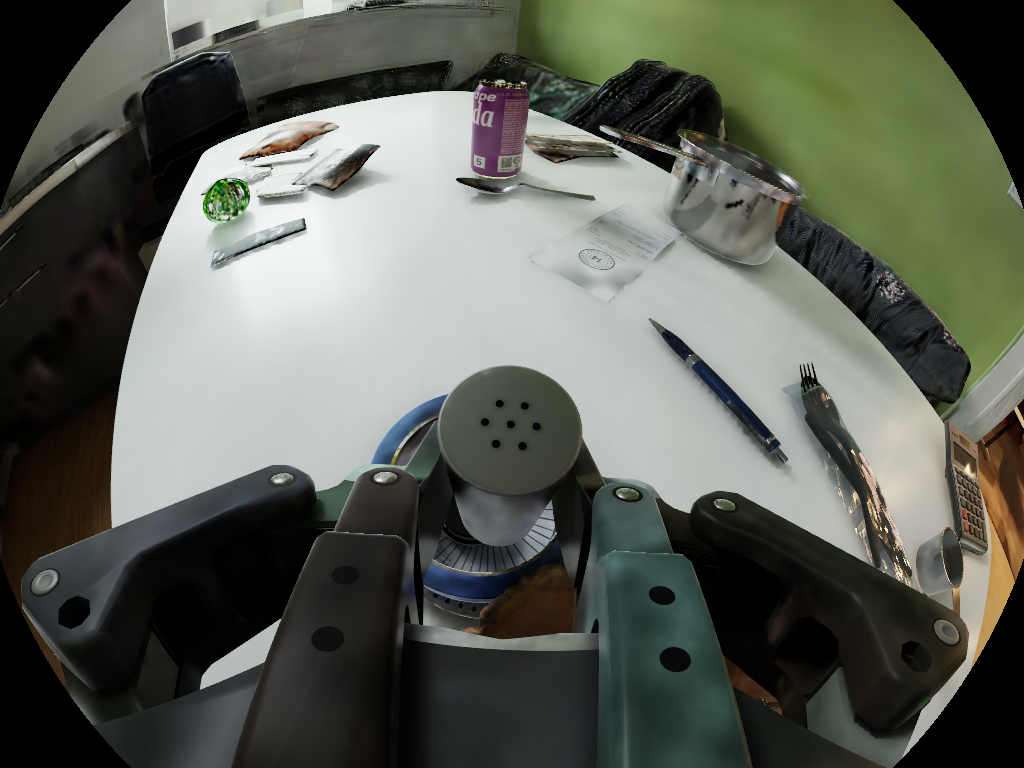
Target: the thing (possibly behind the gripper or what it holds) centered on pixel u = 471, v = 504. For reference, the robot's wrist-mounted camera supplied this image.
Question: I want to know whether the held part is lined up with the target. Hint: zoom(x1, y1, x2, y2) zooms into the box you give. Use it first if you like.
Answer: zoom(320, 310, 590, 580)
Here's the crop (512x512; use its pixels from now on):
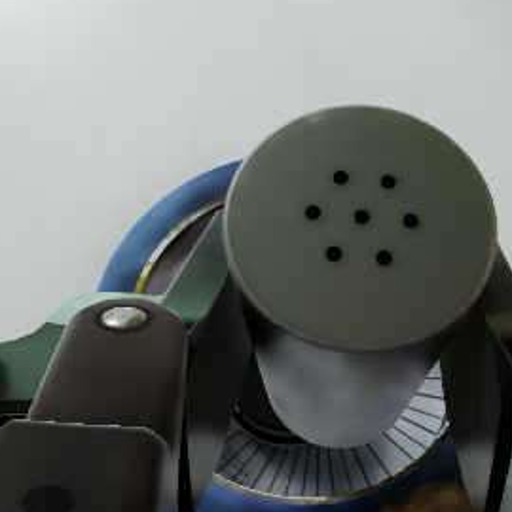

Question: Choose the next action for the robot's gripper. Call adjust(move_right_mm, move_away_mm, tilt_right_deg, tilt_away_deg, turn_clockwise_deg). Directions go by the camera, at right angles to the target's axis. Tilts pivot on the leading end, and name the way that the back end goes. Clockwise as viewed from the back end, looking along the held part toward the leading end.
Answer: adjust(-11.4, 4.7, 1, 5, 0)
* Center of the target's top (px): (287, 369)
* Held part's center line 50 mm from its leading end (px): (349, 300)
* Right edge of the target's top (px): (352, 374)
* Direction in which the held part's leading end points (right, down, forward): [-0.07, 0.53, 0.84]
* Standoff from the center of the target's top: 12.6 mm
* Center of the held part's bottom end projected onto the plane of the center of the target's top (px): (335, 392)
